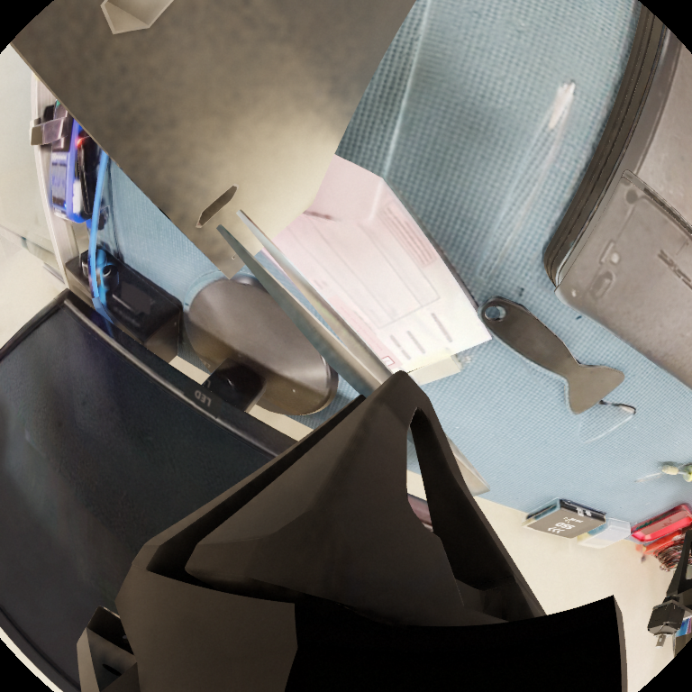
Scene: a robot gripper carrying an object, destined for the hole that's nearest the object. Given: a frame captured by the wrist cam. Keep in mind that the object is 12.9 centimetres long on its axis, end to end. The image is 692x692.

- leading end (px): (228, 218)
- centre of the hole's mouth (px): (216, 205)
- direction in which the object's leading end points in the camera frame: [-0.67, -0.72, -0.18]
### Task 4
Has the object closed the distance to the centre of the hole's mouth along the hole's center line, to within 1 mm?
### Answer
no
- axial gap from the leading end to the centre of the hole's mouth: 5.3 mm
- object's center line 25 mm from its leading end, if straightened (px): (286, 277)
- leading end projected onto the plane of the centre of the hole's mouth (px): (216, 206)
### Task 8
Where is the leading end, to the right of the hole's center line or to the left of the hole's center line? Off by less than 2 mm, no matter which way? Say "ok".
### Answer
ok
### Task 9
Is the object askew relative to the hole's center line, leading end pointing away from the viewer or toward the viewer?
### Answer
away
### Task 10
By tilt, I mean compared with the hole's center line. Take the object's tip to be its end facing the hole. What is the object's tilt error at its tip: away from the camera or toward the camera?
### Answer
The tip is off by 3° away from the camera.
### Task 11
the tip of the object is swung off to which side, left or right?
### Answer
right
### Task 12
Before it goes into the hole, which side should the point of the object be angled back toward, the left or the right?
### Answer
It should be angled back toward the left.
